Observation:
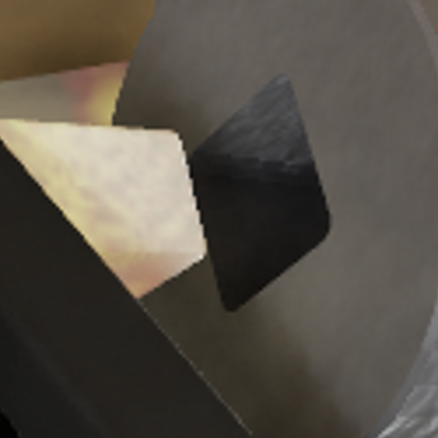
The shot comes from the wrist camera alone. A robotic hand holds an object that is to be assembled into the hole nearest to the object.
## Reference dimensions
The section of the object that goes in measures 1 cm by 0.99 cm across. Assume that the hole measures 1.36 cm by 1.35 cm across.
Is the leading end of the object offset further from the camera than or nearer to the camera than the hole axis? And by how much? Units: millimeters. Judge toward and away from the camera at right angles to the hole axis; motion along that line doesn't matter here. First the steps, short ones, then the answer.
Leading end at [166, 215], hole at [256, 192]
Gap along the axis ≈ 7.0 mm
Pushed straight in, it lands at [242, 223]
Its miss has a component of 10.9 px further from the camera
Scale that way ≈ 8.49 px/mm
Offset = 10.9 / 8.49 = 1.3 mm
=> 1.3 mm further
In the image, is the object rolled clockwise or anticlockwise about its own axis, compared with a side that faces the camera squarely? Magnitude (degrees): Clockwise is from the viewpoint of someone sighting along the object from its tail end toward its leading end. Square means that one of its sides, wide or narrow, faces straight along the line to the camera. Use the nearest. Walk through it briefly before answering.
Across its leading end, its midline runs from [152, 152] to [181, 281]
Square to the camera, that would run from [167, 146] to [165, 285]
So it's rolled about 24° anticlockwise
=> 24° anticlockwise
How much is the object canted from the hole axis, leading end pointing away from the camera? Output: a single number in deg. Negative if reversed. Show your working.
Leading end at [166, 215]
10 mm back along its center line: [48, 212]
If it were straight, that would be at [51, 202]
The difference has a component of 2.9 px further from the camera
At about 7.79 px/mm, that's 2.9 / 7.79 = 0.4 mm
Its tail end leans asin(0.4 / 10) = 2° that way, so its leading end points nearer to the camera
=> -2
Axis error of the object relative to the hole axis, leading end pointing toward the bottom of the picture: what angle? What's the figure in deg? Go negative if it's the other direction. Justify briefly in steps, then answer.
Leading end at [166, 215]
10 mm back along its center line: [48, 212]
If it were straight, that would be at [51, 202]
The difference has a component of 9.5 px toward the bottom of the picture
At about 14.66 px/mm, that's 9.5 / 14.66 = 0.6 mm
Its tail end leans asin(0.6 / 10) = 3° that way, so its leading end points toward the top of the picture
=> -3
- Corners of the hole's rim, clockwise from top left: [184, 154], [286, 67], [336, 235], [225, 318]
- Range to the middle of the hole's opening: 14.8 cm
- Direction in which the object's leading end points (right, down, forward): [0.86, 0.14, 0.49]
